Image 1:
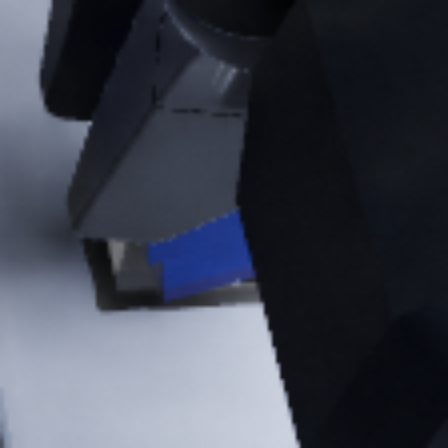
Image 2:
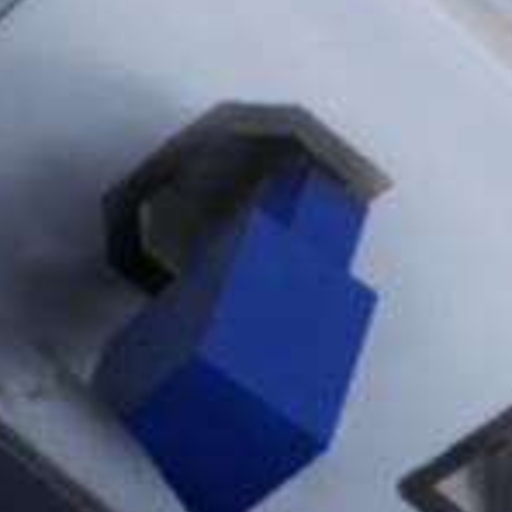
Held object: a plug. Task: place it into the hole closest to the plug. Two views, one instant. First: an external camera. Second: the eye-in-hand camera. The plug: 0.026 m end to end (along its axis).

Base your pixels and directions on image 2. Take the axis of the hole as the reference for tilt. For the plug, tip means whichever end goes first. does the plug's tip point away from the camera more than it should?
no

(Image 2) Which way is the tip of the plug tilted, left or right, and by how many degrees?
Right, 7.8 degrees

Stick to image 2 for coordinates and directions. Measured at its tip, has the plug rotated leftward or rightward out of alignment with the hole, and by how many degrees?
Rightward, 7.8°

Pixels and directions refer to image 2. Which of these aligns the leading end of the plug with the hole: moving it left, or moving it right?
Left

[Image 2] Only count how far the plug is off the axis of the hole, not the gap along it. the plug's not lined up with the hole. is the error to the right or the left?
to the right
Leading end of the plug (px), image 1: (225, 252)
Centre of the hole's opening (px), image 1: (193, 246)
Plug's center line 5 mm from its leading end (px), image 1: (225, 224)
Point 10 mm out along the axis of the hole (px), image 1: (209, 192)
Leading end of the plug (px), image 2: (270, 233)
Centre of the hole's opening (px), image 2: (227, 207)
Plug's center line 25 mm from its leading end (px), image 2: (189, 454)
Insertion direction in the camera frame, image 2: [0.14, -0.56, 0.82]
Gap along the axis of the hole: 2.9 mm
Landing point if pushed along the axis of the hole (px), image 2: (274, 212)
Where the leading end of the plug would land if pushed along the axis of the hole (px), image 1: (220, 268)

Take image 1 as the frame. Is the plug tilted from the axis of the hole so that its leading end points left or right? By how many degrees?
Right, 9.7°
